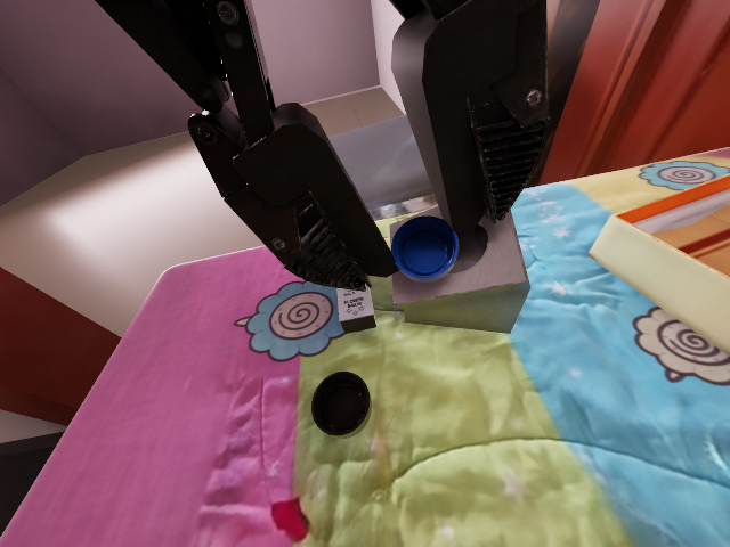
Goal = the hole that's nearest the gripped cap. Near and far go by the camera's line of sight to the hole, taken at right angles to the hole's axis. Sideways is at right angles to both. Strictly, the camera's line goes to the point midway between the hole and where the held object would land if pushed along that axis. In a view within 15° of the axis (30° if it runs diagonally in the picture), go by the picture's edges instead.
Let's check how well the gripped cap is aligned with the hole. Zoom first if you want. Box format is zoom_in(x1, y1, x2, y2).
zoom_in(370, 170, 530, 330)
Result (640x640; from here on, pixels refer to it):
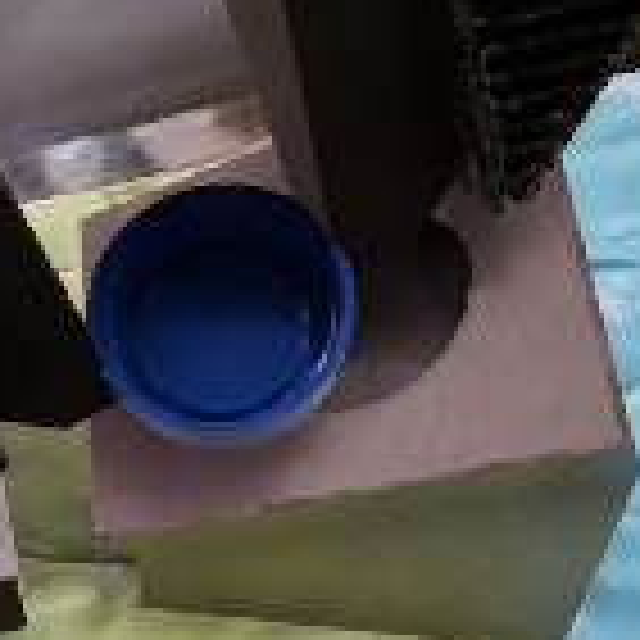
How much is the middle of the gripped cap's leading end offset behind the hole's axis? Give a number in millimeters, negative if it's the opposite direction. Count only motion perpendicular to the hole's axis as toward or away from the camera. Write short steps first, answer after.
Leading end at (222, 338), hole at (336, 294)
Gap along the axis ≈ 9.0 mm
Pushed straight in, it lands at (249, 360)
Its miss has a component of 14.2 px away from the viewer
Scale that way ≈ 6.3 px/mm
Offset = 14.2 / 6.3 = 2.3 mm
So: 2.3
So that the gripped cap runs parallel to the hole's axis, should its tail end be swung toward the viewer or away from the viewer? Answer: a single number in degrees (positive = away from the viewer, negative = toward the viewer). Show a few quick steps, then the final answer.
Leading end at (222, 338)
10 mm back along its center line: (217, 315)
If it were straight, that would be at (189, 312)
The difference has a component of 19.2 px toward the viewer
At about 6.56 px/mm, that's 19.2 / 6.56 = 2.9 mm
Its tail end leans asin(2.9 / 10) = 17° that way, so its leading end points away from the viewer
So: 17
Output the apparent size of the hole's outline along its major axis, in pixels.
263 px
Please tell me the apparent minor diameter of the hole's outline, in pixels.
217 px
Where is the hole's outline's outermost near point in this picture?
(426, 372)
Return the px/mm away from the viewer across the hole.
6.5
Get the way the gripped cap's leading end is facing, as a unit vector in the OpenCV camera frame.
[0.28, 0.23, 0.93]
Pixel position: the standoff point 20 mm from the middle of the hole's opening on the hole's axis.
(281, 233)
